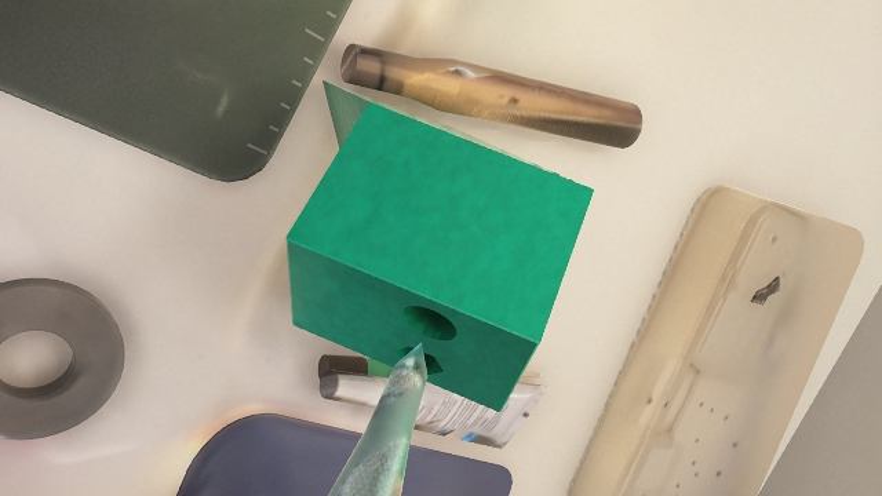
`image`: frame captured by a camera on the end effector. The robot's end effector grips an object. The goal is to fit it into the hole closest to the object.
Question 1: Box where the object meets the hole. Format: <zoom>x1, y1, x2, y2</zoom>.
<zoom>250, 146, 600, 496</zoom>
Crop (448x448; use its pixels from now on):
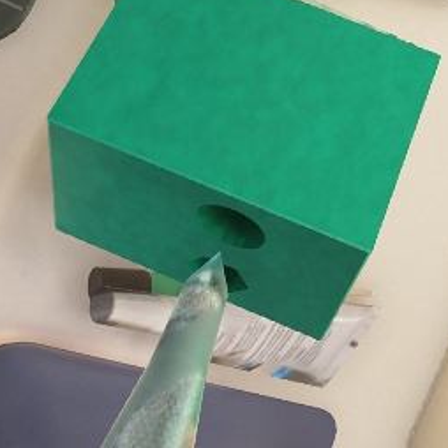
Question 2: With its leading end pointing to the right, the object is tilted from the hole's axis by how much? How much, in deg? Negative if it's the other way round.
-4
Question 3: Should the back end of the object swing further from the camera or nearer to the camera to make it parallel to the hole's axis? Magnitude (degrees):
11° further
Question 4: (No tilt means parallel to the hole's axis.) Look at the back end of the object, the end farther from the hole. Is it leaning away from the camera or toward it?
Toward it
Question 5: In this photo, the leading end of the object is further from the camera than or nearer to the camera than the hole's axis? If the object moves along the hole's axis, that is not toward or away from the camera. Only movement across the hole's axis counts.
Nearer
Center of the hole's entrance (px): (230, 227)
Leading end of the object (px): (220, 250)
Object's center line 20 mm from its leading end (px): (188, 340)
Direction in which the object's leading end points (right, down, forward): [0.26, -0.69, 0.68]
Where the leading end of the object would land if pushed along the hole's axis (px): (236, 216)
